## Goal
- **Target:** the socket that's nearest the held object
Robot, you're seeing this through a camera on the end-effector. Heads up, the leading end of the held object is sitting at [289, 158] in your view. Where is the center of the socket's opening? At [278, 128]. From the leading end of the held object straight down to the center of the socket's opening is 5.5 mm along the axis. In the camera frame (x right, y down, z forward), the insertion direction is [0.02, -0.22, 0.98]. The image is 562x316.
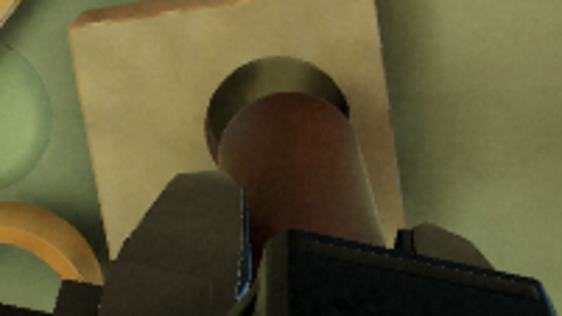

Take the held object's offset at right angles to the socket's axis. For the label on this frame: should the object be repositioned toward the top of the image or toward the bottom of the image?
Top
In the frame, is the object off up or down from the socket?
down
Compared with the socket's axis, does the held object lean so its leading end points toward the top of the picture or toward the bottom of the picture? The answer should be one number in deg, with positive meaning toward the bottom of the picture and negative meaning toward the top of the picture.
-5
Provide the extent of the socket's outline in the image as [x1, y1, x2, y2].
[205, 56, 351, 198]
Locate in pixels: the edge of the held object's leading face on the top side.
[289, 90]
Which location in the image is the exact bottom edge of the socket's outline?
[278, 198]
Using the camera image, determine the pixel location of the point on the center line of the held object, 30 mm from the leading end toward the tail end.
[295, 220]
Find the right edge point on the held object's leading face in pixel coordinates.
[360, 157]
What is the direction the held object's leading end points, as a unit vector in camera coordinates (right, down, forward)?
[-0.02, -0.30, 0.95]
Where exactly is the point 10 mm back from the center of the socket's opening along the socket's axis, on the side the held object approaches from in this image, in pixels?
[277, 141]
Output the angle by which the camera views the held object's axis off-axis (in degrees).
21°
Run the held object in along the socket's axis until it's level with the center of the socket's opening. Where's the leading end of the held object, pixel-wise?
[289, 150]
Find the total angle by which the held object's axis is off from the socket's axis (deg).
5°
